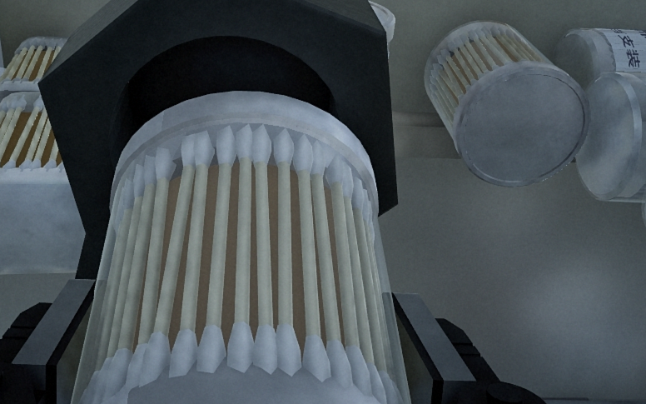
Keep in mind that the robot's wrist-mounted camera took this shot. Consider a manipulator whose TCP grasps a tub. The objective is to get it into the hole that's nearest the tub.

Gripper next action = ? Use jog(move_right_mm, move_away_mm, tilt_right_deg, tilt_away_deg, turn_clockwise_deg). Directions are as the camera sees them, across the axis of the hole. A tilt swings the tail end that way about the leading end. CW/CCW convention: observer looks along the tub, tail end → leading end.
jog(-4.4, -0.8, 0, -13, 0)
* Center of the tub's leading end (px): (245, 191)
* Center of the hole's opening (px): (227, 148)
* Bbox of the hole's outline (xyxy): [109, 35, 345, 244]
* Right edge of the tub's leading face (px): (372, 194)
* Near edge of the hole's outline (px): (229, 35)
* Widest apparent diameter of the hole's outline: 236 px
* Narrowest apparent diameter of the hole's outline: 208 px
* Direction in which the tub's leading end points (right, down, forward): [-0.02, -0.65, 0.76]
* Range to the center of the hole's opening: 17.8 cm
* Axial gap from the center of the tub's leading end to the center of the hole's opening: 20 mm
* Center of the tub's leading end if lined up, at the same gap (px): (226, 188)
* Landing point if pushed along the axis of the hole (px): (245, 151)
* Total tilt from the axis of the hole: 13.4°
